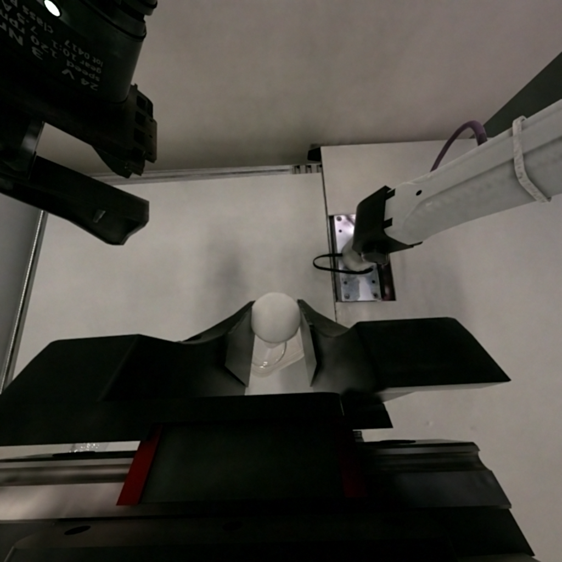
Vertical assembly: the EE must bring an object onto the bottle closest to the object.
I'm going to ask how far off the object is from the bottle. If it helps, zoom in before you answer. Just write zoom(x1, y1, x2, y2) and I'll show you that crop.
zoom(220, 250, 360, 390)
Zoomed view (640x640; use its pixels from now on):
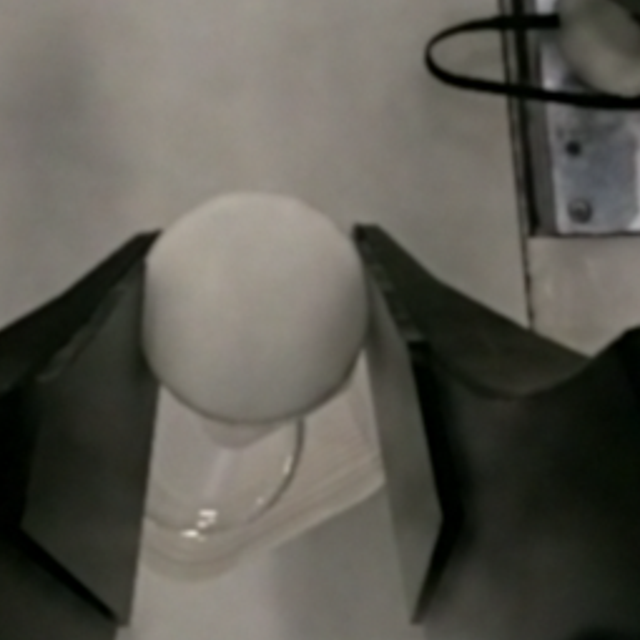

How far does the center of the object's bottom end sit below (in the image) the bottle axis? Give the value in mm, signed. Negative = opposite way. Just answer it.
-23.1

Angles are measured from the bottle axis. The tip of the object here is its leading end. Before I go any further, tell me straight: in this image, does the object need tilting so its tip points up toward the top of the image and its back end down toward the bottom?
Yes

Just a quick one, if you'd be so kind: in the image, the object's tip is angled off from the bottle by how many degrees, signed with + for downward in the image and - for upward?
+13°

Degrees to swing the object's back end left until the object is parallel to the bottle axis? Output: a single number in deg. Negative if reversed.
-1

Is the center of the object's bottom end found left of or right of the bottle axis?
right

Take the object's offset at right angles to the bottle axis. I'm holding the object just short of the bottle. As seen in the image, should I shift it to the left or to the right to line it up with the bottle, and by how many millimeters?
To the left, 11.7 mm
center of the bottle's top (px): [194, 438]
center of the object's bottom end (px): [256, 312]
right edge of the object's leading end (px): [366, 312]
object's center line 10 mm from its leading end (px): [252, 301]
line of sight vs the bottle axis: 14°
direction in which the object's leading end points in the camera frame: [0.04, 0.39, 0.92]

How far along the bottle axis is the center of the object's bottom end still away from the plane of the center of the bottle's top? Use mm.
Hard to tell when looking along the axis: roughly 0 to 10 mm. A look from the side would help.
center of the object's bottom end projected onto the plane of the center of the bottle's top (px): [258, 310]
